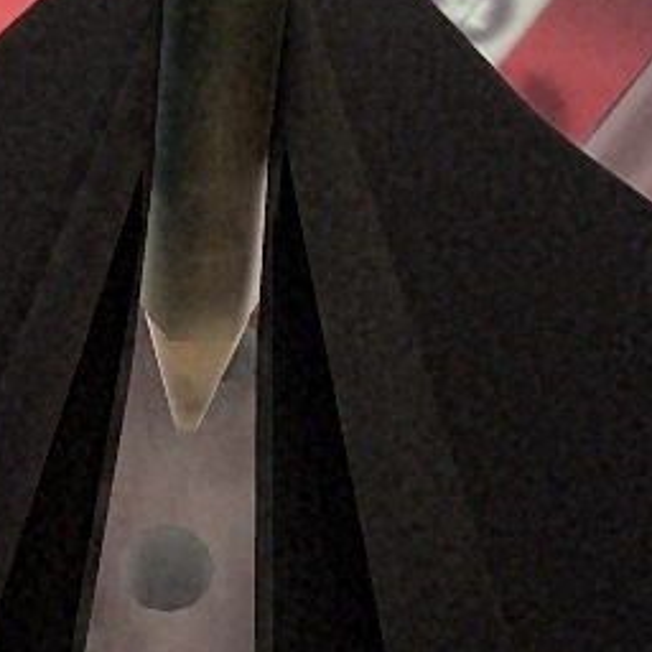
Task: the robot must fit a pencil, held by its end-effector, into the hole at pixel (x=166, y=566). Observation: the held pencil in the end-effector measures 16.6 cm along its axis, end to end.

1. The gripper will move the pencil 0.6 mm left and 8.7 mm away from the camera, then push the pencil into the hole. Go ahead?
Not yet. That move goes the wrong way. Tilt the pencil's rear end 2.1° toward the camera, pivoting on its leading end. Move the pencil 0.6 mm left and 8.7 mm toward the camera. Then guide it straight in.
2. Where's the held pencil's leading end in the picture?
[183, 454]
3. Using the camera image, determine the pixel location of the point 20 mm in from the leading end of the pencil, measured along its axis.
[202, 256]
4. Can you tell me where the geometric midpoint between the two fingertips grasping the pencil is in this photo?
[224, 4]
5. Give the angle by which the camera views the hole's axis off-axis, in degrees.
32.1
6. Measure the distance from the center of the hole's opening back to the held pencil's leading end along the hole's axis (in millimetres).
0.4
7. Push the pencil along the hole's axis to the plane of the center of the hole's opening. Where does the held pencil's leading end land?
[183, 458]
